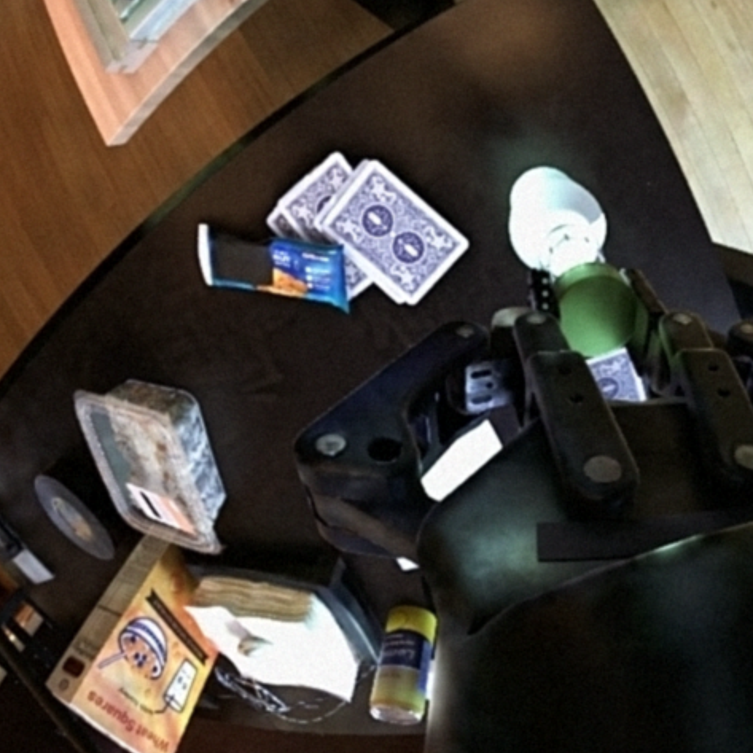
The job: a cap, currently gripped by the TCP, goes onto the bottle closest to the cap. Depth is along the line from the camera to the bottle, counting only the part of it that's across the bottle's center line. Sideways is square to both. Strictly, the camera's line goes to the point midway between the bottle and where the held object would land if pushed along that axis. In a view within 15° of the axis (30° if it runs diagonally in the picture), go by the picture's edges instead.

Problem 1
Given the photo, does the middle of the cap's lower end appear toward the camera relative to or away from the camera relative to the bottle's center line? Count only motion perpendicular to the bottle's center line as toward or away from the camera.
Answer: away
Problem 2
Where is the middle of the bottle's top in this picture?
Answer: [576, 267]
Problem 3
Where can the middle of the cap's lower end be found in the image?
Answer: [588, 300]
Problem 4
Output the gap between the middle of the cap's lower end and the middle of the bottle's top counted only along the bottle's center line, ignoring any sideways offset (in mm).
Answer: 23.6
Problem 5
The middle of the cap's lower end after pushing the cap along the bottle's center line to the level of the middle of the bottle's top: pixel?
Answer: [578, 277]
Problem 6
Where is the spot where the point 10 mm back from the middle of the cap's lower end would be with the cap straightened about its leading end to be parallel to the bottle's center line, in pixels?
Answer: [593, 311]
